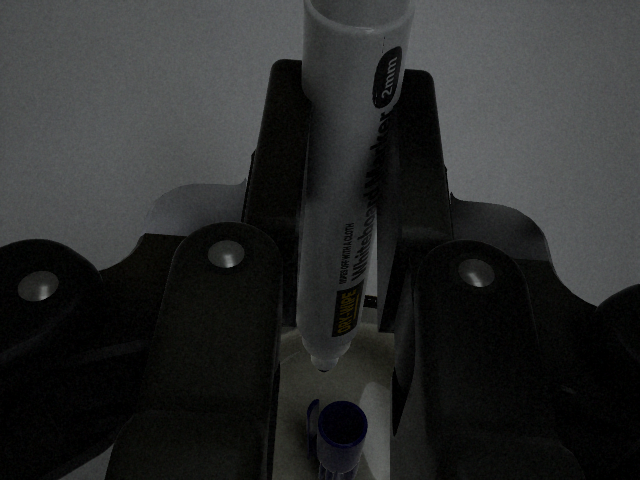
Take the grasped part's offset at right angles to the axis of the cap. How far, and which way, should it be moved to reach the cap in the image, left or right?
7.4 mm right
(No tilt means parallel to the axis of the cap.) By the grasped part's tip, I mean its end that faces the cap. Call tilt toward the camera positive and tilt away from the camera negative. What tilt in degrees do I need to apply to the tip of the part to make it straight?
+3.4°
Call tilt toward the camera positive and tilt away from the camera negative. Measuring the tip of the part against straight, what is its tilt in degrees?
-3.4°
